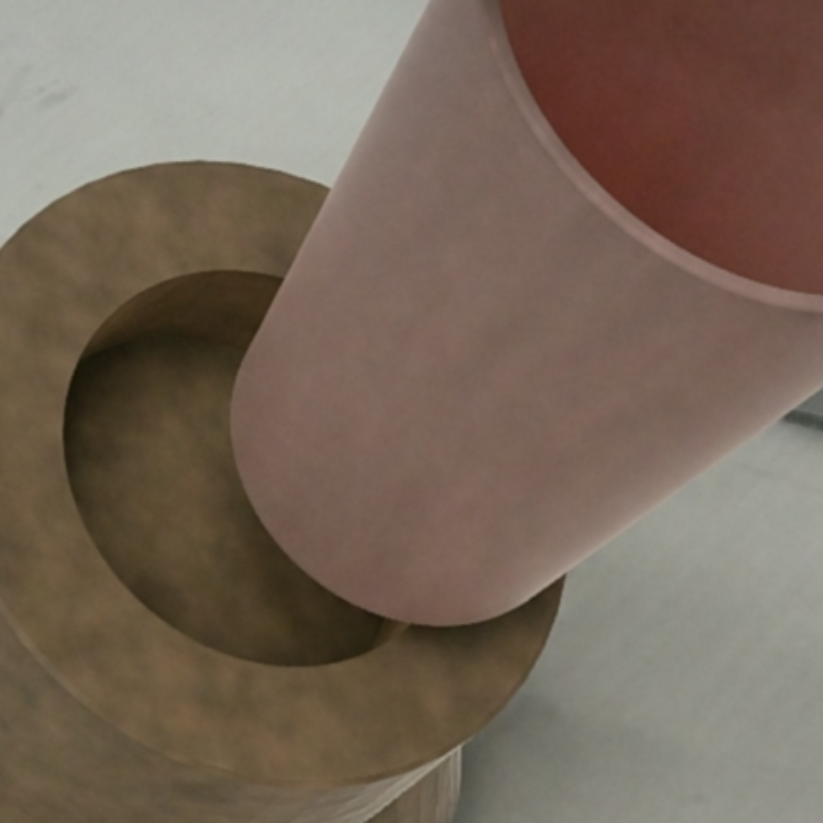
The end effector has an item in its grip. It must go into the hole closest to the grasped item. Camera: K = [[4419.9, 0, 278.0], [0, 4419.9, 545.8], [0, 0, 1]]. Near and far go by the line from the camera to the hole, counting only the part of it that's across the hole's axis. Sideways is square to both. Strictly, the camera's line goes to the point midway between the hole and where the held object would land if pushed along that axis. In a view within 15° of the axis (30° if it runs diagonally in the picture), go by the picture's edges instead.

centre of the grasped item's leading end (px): x=402, y=459
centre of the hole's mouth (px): x=264, y=465
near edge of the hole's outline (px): x=131, y=593
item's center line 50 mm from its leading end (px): x=532, y=307
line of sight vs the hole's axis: 33.3 deg
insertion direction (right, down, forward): [-0.39, 0.37, 0.84]
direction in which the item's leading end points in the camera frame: [-0.37, 0.44, 0.81]
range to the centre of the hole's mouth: 70.5 cm
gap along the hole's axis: 4 mm
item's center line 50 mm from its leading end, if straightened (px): x=538, y=330
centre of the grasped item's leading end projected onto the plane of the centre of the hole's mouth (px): x=391, y=469
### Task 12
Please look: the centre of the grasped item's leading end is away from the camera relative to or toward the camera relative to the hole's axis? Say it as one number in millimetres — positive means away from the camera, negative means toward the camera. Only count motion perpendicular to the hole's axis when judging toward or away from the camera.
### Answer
17
